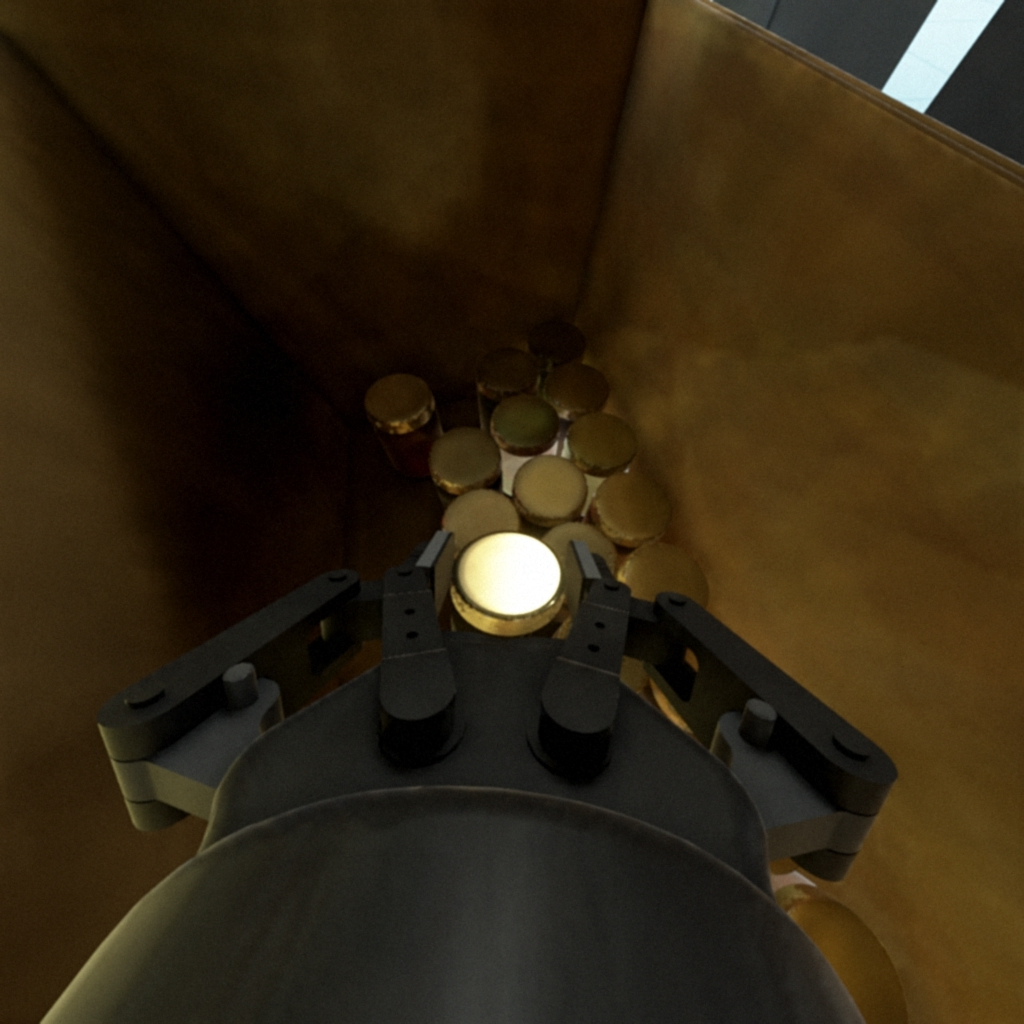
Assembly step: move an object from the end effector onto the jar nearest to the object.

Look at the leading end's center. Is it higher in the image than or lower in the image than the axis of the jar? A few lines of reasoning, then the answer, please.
Leading end at [507, 584], jar at [491, 609]
Gap along the axis ≈ 43.6 mm
Pushed straight on, it lands at [508, 604]
Its miss has a component of 5.5 px toward the top of the picture
Scale that way ≈ 1.81 px/mm
Offset = 5.5 / 1.81 = 3.0 mm
So: Higher

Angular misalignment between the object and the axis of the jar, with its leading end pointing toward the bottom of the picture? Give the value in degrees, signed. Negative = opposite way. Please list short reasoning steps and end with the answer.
Leading end at [507, 584]
10 mm back along its center line: [508, 570]
If it were straight, that would be at [507, 578]
The difference has a component of 8.1 px toward the top of the picture
At about 2.25 px/mm, that's 8.1 / 2.25 = 3.6 mm
Its rear end leans asin(3.6 / 10) = 21° that way, so its leading end points toward the bottom of the picture
So: 21

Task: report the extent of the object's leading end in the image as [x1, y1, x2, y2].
[450, 542, 564, 636]

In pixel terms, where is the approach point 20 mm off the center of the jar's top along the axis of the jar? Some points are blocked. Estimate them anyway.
[489, 602]

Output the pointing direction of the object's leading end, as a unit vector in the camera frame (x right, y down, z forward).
[-0.05, 0.73, 0.68]

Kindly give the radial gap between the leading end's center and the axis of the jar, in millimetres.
10.1
